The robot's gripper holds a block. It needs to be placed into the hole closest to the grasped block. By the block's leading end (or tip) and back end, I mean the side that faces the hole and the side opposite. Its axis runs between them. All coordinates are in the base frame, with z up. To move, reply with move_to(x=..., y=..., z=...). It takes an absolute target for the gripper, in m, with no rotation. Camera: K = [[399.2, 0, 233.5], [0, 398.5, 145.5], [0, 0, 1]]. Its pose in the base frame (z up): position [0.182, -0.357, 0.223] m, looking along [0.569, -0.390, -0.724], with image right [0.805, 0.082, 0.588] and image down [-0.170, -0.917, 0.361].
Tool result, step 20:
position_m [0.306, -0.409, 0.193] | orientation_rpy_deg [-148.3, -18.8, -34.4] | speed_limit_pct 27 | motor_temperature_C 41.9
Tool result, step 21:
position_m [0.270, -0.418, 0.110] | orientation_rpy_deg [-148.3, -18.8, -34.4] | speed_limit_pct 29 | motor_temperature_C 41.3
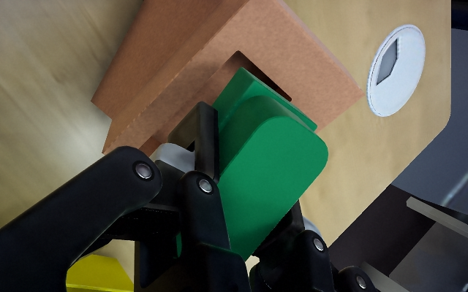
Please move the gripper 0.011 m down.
move_to(x=0.270, y=-0.418, z=0.099)
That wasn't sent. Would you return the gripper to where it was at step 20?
move_to(x=0.306, y=-0.409, z=0.193)
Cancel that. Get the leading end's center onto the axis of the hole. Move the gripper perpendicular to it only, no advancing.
move_to(x=0.267, y=-0.418, z=0.108)
